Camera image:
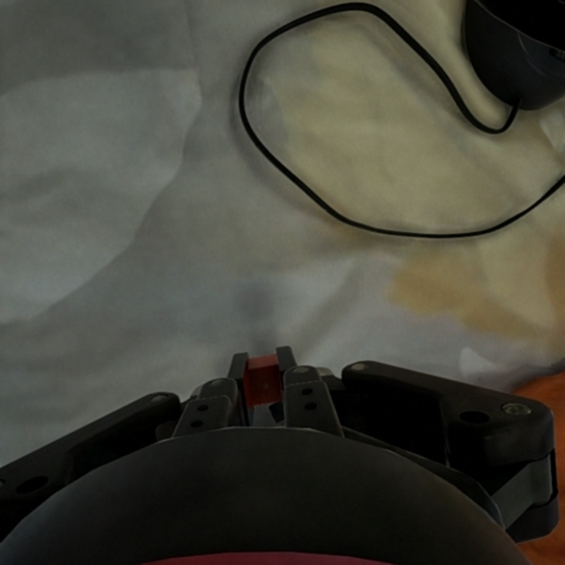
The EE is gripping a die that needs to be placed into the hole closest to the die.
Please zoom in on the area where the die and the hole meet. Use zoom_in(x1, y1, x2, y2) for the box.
zoom_in(190, 350, 330, 490)
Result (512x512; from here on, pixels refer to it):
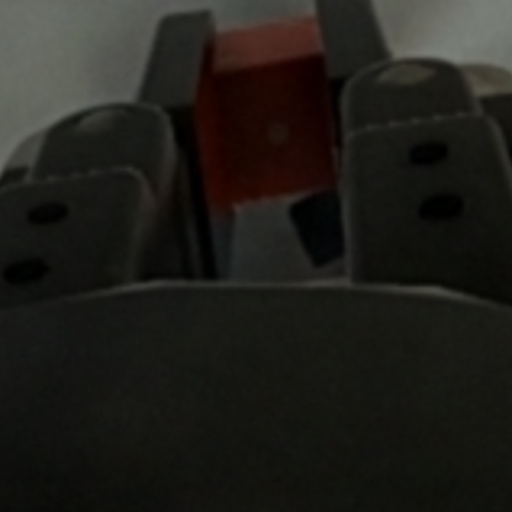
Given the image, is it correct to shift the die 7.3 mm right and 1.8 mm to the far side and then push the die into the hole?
Not yet. Swing the die's tail end 15° left, pivoting on its leading end. Turn it 5° counterclockwise, as seen from its tail end. Then make that move, and slide it straight in.
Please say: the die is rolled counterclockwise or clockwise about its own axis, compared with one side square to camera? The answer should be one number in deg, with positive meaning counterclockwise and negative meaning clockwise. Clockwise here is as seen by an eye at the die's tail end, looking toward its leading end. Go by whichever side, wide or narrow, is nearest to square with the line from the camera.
1
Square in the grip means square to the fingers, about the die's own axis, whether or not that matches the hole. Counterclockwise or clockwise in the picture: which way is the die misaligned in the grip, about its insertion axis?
counterclockwise
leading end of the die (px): [282, 172]
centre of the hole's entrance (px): [364, 203]
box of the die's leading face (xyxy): [213, 134, 357, 214]
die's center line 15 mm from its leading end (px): [263, 52]
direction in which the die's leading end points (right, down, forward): [0.15, 0.98, 0.14]
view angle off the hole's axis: 63°
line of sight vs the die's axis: 67°
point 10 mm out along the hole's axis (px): [332, 134]
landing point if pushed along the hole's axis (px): [312, 237]
